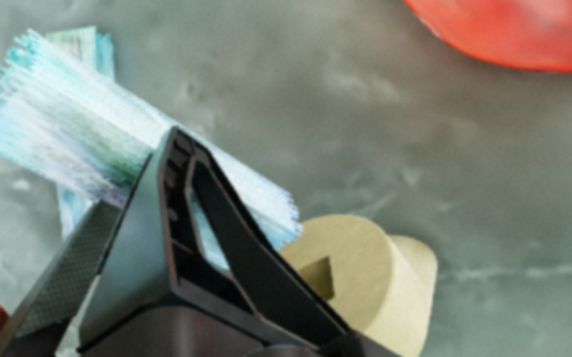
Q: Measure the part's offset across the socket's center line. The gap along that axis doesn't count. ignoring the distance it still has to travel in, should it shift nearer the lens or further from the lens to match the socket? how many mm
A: nearer the lens, 2.6 mm
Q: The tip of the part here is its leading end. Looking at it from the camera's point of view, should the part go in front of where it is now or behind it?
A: front
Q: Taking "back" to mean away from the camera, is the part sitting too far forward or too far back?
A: too far back
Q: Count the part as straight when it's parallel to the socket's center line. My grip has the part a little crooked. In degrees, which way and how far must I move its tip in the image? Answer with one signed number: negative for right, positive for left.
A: 15°
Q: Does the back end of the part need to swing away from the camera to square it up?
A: Yes
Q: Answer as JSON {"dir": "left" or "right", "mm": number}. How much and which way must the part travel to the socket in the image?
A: {"dir": "left", "mm": 5.1}
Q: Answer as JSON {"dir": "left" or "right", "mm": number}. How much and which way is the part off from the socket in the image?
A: {"dir": "right", "mm": 5.1}
